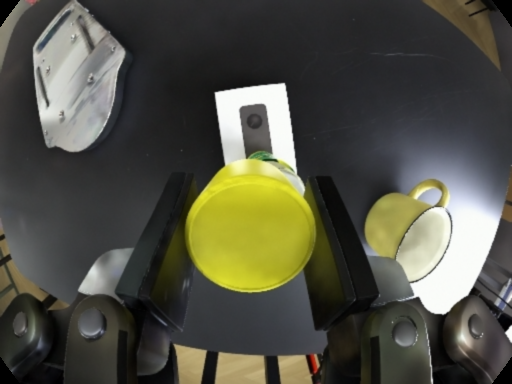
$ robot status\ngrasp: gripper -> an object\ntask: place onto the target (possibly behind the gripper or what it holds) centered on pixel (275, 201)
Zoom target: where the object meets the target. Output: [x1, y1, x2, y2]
[150, 80, 360, 290]
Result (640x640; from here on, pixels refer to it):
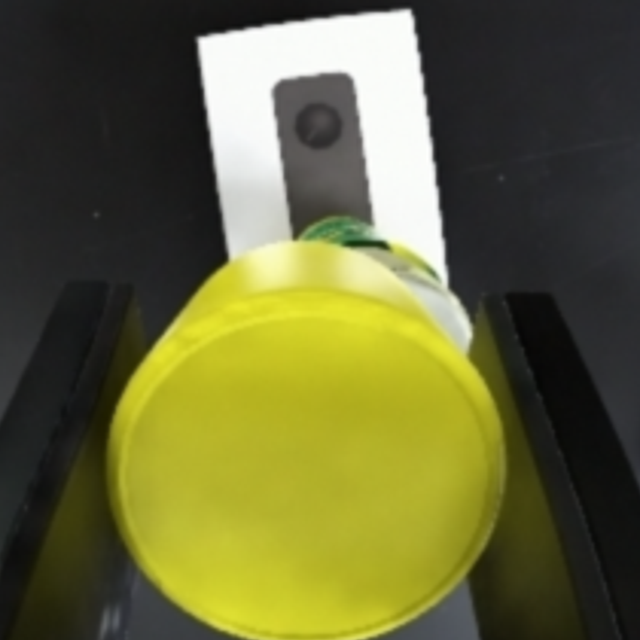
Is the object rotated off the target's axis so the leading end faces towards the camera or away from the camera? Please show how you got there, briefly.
If it were straight, the object would be seen about 16° from end-on
It's seen about 18° from end-on
Its tail end leans 18 - 16 = 2° away from the camera, so its leading end points towards the camera
So: Towards
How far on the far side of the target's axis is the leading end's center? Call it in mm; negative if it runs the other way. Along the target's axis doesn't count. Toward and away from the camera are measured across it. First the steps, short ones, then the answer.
Leading end at x=304, y=373, target at x=383, y=371
Gap along the axis ≈ 8.1 mm
Pushed straight on, it lands at x=304, y=355
Its miss has a component of 31.5 px towards the camera
Scale that way ≈ 7.6 px/mm
Offset = 31.5 / 7.6 = 4.1 mm
So: -4.1
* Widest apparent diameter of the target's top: 193 px
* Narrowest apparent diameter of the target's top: 181 px
